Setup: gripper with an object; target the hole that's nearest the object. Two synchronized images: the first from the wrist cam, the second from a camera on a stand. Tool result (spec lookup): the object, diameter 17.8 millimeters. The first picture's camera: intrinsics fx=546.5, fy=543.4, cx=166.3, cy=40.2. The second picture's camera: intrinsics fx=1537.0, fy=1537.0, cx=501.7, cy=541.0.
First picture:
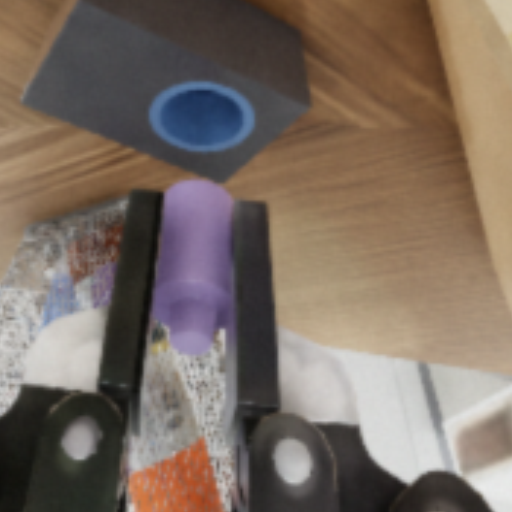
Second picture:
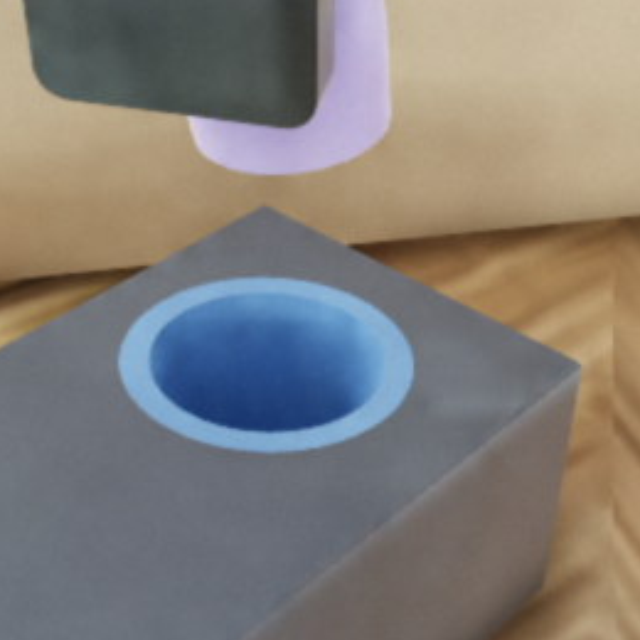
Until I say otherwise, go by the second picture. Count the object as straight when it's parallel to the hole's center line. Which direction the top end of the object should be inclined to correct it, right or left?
It should be inclined to the right.

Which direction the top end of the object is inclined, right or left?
It is inclined to the left.

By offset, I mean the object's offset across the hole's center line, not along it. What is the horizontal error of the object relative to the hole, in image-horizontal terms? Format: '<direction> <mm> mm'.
right 2.0 mm

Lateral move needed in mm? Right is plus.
-2.0 mm
